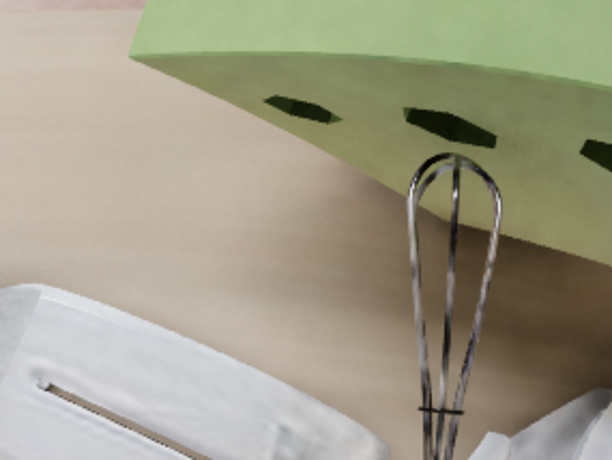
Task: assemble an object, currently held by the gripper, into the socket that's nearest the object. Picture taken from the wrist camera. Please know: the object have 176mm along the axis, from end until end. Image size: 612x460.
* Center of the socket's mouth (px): (450, 127)
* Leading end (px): (457, 153)
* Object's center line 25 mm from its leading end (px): (450, 284)
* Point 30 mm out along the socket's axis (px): (400, 275)
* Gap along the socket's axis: 5 mm
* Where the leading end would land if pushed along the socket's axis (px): (466, 130)
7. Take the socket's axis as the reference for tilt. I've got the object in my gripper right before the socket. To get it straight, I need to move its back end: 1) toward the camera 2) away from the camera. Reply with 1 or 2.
2
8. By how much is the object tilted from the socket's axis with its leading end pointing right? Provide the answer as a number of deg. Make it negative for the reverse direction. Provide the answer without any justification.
-14
